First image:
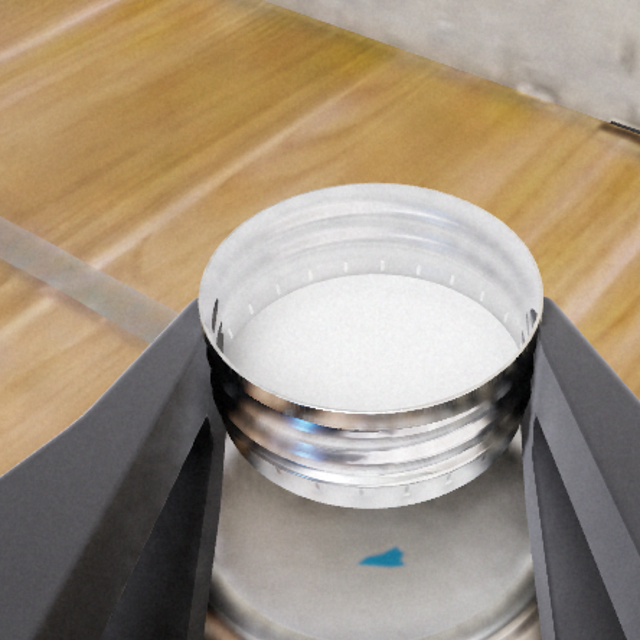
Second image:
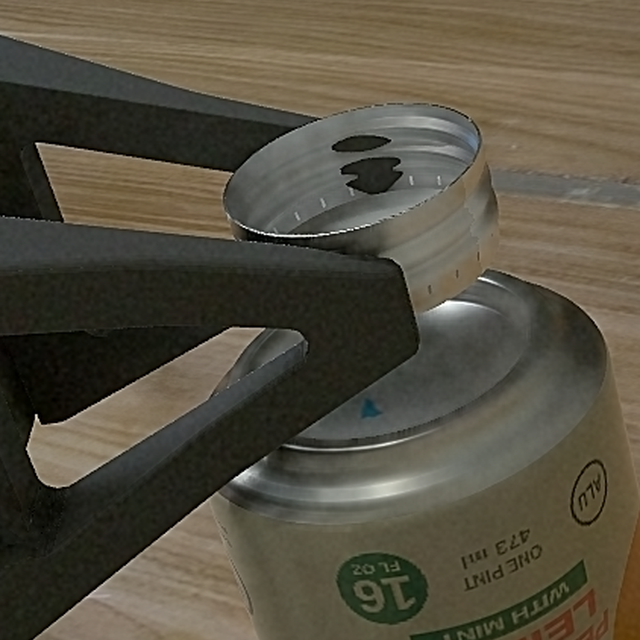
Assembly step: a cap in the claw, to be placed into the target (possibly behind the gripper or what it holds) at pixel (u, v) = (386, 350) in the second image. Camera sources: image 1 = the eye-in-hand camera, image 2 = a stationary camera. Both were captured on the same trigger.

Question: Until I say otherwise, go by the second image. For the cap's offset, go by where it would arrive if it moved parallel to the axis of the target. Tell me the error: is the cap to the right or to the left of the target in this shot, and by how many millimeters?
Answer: To the right, 3 millimeters
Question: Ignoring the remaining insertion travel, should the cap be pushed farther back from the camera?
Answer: Yes.
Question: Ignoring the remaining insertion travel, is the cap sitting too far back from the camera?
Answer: No.
